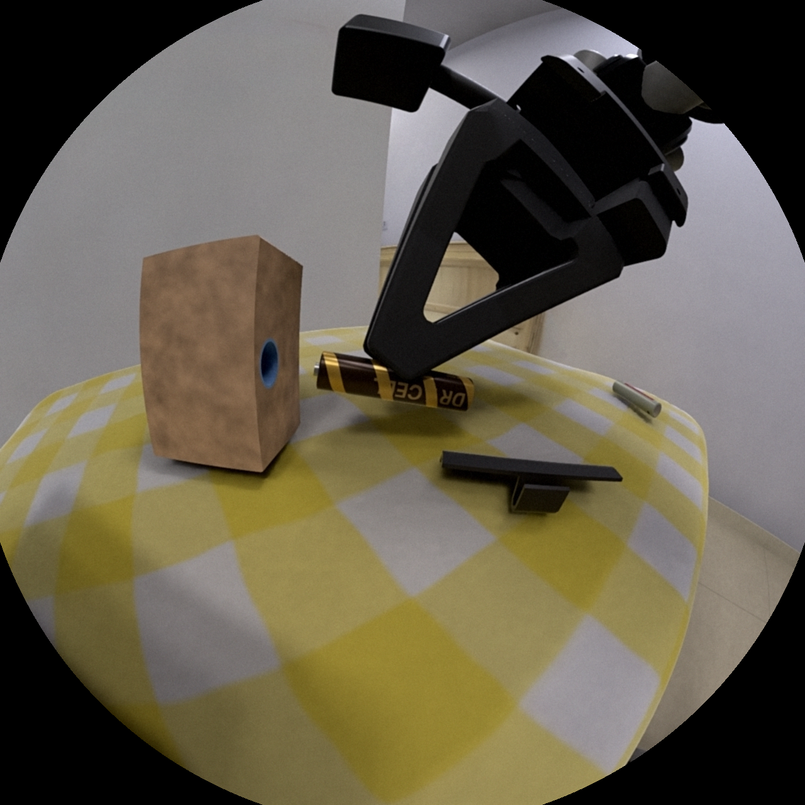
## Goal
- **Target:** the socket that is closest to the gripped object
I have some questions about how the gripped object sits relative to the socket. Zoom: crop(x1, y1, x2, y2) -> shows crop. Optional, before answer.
crop(220, 250, 470, 500)
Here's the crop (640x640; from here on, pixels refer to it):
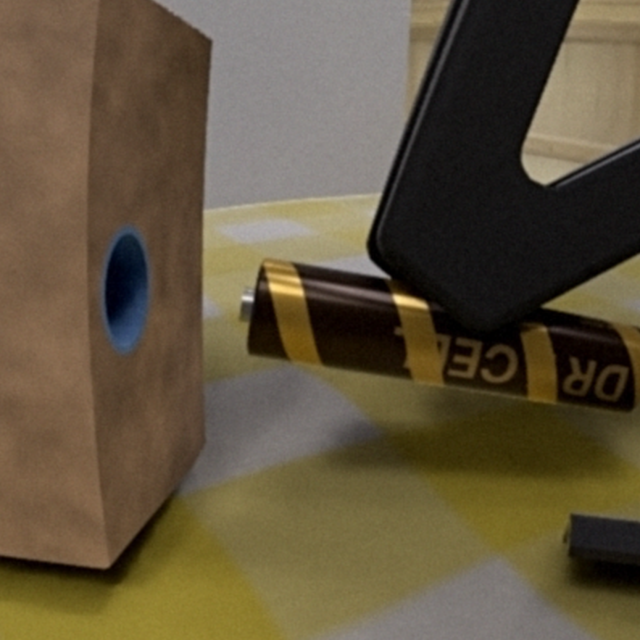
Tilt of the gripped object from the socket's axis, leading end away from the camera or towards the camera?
Towards
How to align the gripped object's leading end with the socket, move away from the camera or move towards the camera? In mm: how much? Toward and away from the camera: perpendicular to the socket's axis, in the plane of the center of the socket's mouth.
Towards, 1 mm
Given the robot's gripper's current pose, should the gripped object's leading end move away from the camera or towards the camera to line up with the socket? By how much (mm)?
Towards, 1 mm
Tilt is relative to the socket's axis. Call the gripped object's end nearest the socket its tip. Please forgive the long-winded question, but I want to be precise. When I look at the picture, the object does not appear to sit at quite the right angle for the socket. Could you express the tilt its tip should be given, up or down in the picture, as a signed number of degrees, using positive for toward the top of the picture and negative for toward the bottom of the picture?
-7.2°
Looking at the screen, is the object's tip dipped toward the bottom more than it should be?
No
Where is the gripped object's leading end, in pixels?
(242, 304)
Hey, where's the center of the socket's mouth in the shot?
(127, 289)
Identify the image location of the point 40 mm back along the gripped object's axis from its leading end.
(598, 364)
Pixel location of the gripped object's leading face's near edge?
(239, 305)
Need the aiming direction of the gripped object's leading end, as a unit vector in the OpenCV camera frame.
[-0.95, -0.15, -0.26]
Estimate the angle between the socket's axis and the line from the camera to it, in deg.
67.1°
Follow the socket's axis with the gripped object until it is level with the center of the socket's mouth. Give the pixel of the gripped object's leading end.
(130, 301)
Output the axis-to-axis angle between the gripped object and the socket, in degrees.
13.2°
